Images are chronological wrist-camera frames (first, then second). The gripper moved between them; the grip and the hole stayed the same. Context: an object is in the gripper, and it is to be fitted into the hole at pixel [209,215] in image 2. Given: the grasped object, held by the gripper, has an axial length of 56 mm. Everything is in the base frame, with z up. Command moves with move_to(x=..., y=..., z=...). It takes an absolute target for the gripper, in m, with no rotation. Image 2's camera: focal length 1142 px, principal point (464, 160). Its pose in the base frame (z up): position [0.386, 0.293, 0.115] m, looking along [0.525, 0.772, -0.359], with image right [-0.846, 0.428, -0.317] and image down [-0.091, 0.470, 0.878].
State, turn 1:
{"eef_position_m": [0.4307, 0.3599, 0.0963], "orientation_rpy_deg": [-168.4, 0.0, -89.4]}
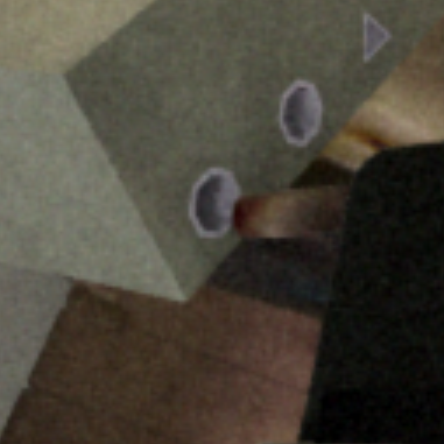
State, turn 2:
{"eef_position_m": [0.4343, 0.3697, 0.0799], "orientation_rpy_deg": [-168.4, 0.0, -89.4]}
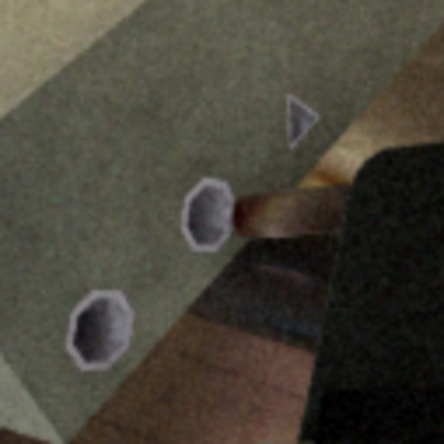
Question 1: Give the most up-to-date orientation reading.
[-168.4, 0.0, -89.4]
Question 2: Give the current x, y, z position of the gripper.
[0.4343, 0.3697, 0.0799]
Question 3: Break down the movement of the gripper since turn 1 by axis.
[0.0036, 0.0098, -0.0164]
